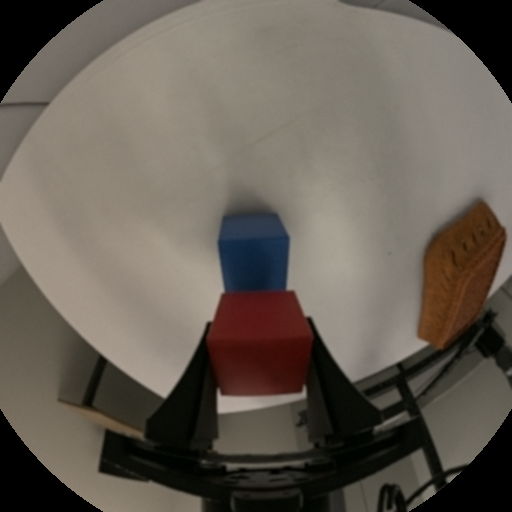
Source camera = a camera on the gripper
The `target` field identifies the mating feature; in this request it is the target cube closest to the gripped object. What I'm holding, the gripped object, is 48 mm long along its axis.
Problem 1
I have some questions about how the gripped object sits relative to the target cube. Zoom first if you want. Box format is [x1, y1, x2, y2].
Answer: [170, 140, 420, 390]
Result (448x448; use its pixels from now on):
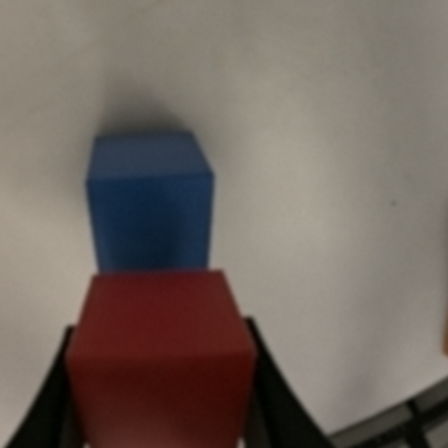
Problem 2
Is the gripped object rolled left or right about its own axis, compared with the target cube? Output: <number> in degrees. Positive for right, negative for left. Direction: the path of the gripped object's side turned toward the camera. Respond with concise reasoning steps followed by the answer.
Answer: Across its leading end, its midline runs from (97,324) to (221,319)
Matched to the target cube, that would run from (97,324) to (221,319)
So it's rolled about 0°
So: 0
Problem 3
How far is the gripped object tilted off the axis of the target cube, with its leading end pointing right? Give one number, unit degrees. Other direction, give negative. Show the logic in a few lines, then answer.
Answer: Leading end at (159,323)
30 mm back along its center line: (161,375)
If it were straight, that would be at (167,388)
The difference has a component of 4.0 px left
At about 3.08 px/mm, that's 4.0 / 3.08 = 1.3 mm
Its back end leans asin(1.3 / 30) = 2° that way, so its leading end points right
So: 2
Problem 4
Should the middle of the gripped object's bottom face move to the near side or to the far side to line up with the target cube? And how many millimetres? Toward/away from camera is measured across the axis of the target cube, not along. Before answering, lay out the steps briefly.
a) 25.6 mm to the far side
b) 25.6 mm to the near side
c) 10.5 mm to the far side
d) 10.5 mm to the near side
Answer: Leading end at (159,323), target cube at (152,232)
Gap along the axis ≈ 24.9 mm
Pushed straight on, it lands at (154,280)
Its miss has a component of 47.8 px to the far side
Scale that way ≈ 1.87 px/mm
Offset = 47.8 / 1.87 = 25.6 mm
So: b
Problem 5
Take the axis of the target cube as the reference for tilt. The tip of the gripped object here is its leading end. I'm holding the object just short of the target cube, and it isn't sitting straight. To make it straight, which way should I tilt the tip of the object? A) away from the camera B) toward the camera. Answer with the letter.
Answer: B
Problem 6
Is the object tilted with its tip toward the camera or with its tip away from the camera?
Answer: It's tilted 15° with its tip away from the camera.
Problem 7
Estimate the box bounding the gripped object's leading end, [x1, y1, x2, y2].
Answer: [91, 267, 224, 367]
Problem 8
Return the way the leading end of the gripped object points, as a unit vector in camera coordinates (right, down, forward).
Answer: [-0.01, -0.29, 0.96]
